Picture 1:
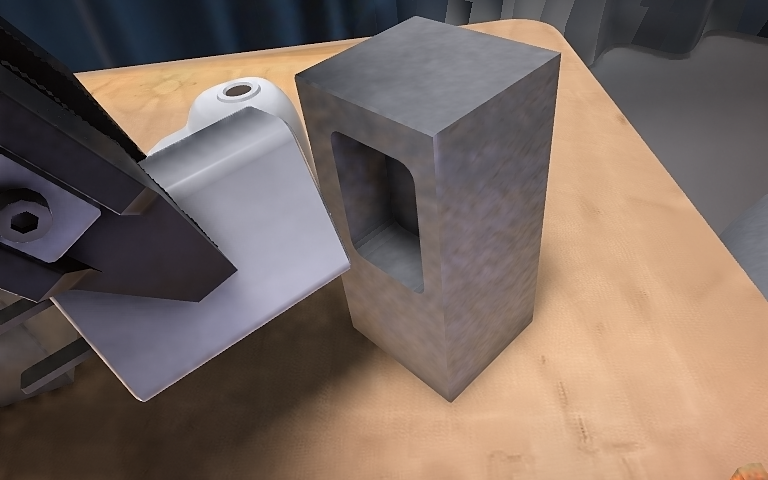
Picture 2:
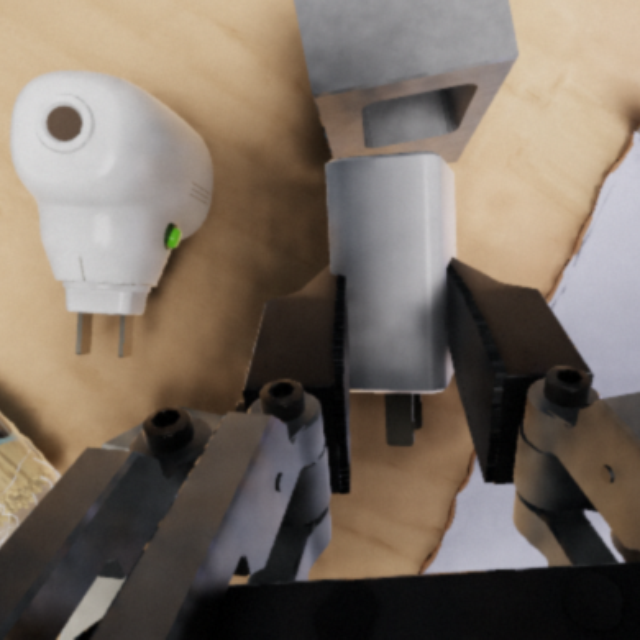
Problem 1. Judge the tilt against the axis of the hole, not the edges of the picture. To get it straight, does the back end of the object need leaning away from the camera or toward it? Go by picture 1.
Toward the camera

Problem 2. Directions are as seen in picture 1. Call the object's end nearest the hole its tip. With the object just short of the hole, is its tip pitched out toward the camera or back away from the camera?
Out toward the camera

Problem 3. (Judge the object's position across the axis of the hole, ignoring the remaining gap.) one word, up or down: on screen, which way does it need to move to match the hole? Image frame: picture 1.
down

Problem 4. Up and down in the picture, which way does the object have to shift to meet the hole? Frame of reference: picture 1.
Down
